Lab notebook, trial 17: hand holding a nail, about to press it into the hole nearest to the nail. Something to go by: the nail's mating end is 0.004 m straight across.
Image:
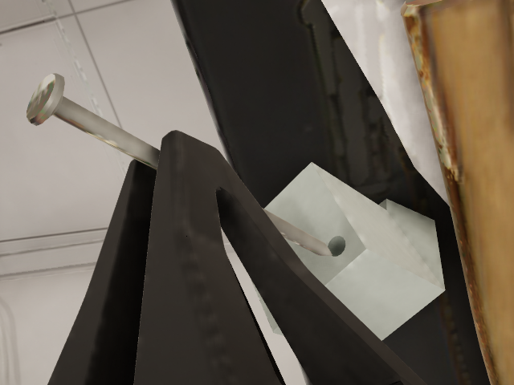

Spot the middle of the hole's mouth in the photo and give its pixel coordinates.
(336, 246)
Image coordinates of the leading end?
(331, 254)
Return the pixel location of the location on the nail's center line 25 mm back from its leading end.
(272, 222)
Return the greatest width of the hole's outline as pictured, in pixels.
22 px
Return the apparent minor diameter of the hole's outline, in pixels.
17 px
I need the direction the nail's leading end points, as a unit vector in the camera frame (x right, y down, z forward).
[0.66, 0.39, 0.64]
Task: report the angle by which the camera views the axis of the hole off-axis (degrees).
40°
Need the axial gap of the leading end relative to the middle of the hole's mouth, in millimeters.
3.8 mm
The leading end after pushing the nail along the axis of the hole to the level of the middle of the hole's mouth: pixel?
(338, 258)
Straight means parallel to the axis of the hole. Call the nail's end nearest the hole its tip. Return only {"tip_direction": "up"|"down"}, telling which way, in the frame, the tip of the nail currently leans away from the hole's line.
{"tip_direction": "down"}
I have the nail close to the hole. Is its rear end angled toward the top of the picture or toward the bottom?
Top
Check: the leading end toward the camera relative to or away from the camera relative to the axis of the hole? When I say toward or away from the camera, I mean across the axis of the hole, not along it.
toward
